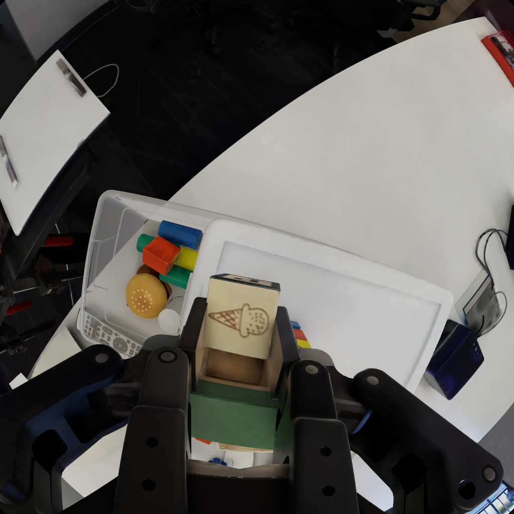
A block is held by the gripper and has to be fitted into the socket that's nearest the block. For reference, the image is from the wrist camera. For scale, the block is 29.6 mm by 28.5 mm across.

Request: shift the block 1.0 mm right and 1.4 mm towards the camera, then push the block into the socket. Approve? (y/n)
No. That move goes the wrong way. Swing the block's back end 5° towards the camera, pivoting on its leading end. Twist it 7° counterclockwise, as seen from its back end. Move the block 1.0 mm right and 1.4 mm away from the camera. Then guide it straight in.

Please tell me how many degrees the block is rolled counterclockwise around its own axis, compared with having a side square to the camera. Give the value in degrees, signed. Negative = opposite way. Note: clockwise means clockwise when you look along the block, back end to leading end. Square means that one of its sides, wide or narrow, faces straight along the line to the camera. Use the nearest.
-6

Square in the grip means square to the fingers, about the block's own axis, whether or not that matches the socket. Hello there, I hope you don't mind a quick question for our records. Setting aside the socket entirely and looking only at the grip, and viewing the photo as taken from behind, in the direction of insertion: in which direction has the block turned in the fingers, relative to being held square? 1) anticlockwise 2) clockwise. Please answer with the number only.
2

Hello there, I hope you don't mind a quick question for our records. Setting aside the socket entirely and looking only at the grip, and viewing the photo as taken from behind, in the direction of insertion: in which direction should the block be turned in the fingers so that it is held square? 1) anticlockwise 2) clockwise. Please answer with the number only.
1

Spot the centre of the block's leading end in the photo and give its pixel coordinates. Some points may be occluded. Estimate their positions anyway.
(238, 343)

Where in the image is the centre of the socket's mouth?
(235, 365)

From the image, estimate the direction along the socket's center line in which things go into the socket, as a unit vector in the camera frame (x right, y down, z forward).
[-0.19, 0.98, 0.07]

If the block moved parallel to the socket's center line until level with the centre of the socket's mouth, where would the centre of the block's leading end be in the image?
(233, 366)

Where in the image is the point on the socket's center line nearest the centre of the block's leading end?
(240, 342)

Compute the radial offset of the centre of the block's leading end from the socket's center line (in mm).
1.7 mm
